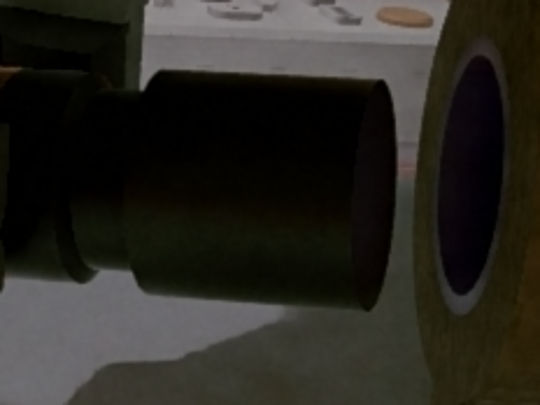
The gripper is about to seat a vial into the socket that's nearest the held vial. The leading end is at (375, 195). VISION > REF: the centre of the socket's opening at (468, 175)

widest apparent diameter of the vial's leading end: 232 px
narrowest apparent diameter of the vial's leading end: 43 px
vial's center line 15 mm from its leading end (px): (194, 184)
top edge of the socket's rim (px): (479, 54)
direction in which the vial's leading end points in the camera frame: [0.97, 0.06, -0.24]
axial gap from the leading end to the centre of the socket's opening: 7.6 mm
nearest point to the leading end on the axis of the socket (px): (376, 167)
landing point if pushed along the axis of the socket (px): (467, 203)
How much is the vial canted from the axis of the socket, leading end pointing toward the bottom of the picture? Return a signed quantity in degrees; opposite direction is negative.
-1.4
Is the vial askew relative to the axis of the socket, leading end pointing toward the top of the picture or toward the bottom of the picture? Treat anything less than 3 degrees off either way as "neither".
neither
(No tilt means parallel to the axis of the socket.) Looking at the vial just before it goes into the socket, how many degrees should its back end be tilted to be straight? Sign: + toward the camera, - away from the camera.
+23.1°
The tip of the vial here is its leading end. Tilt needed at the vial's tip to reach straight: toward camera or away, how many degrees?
Away, 23.1°
